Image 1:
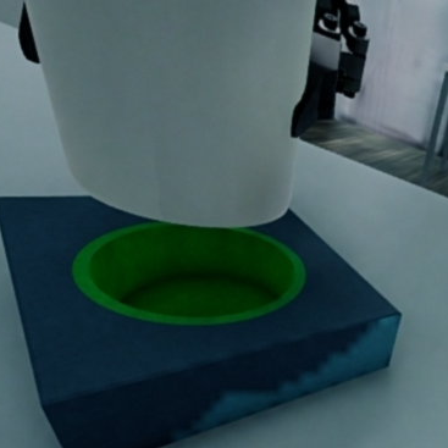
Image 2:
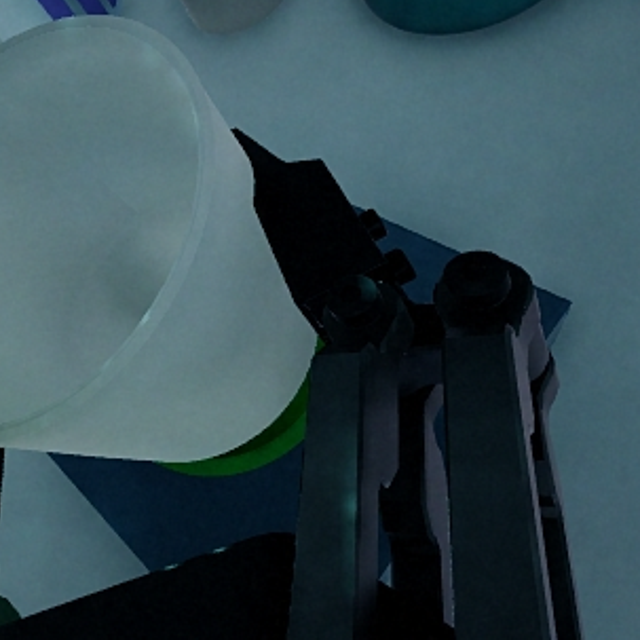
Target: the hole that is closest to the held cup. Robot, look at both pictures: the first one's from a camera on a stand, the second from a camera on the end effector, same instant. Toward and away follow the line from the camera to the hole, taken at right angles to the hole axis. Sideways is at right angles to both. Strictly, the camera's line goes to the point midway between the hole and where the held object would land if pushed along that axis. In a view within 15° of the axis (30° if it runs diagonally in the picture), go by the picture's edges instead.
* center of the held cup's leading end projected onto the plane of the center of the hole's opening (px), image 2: (222, 349)
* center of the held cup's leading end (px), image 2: (184, 320)
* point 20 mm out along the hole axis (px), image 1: (197, 222)
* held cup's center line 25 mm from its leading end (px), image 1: (189, 123)
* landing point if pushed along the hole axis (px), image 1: (200, 256)
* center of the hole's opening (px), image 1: (202, 264)
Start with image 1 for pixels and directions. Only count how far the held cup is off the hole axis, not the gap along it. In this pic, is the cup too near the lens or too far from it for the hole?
Too far
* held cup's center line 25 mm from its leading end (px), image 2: (141, 293)
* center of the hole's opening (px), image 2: (208, 333)
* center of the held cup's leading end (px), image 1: (192, 188)
